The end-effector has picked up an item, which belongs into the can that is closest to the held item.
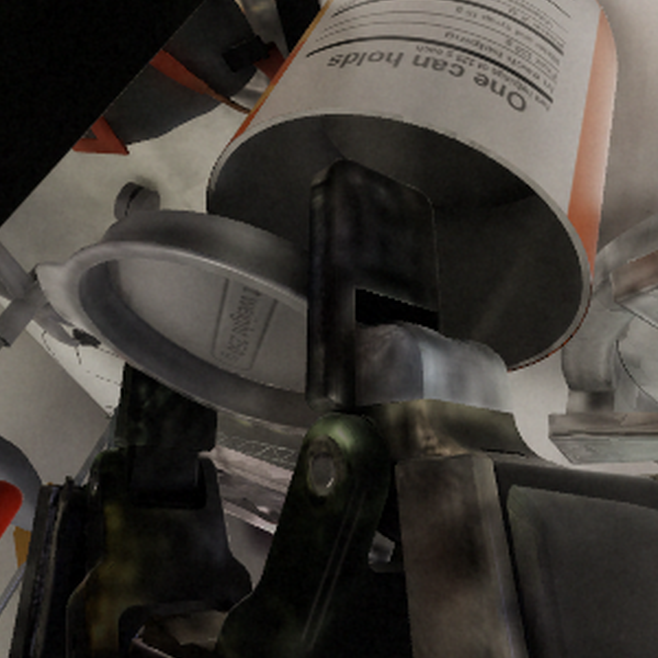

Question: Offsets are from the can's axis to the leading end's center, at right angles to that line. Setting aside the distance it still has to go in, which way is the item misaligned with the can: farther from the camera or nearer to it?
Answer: Farther

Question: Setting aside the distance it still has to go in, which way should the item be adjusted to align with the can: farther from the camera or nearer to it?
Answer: Nearer

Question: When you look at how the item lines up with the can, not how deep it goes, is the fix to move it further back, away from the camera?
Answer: No

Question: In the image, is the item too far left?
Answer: Yes

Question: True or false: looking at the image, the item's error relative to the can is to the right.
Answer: False

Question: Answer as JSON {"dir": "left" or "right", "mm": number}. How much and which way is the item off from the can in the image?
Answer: {"dir": "left", "mm": 18.4}

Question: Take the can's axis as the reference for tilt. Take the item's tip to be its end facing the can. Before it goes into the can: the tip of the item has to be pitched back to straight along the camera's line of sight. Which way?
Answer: Away from the lens

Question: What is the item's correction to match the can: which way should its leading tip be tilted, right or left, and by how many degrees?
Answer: Right, 3.2 degrees

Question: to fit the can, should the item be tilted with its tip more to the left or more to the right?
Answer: right
